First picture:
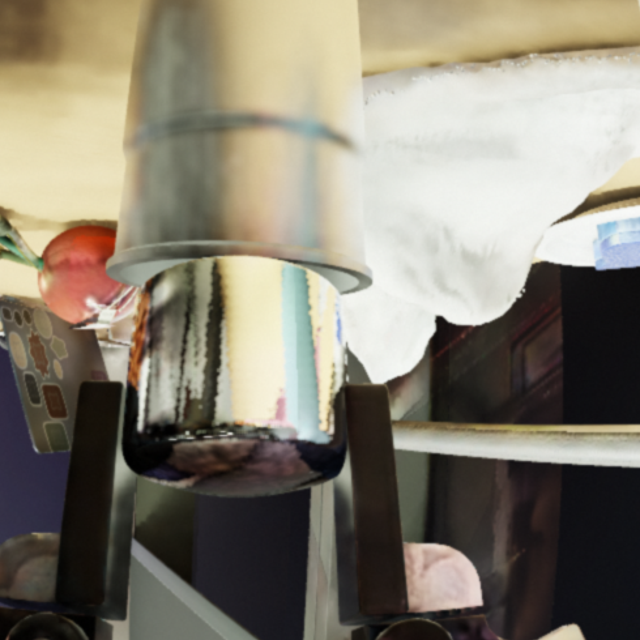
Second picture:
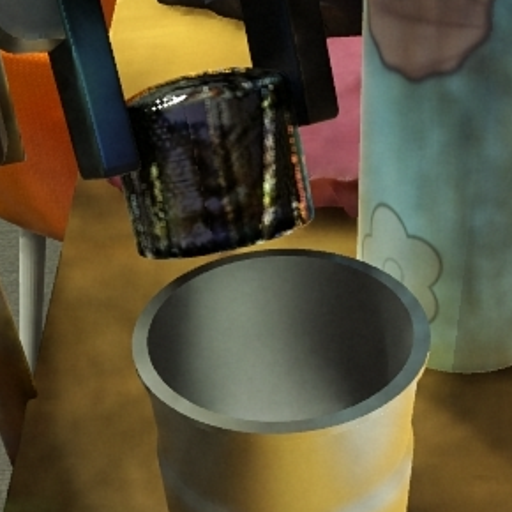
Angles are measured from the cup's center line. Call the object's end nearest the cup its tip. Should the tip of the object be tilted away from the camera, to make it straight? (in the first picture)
No

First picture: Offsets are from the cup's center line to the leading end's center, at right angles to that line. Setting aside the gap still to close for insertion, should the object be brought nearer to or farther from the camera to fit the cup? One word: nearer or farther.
farther

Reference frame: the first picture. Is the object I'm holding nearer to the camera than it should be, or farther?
It's nearer than it should be.
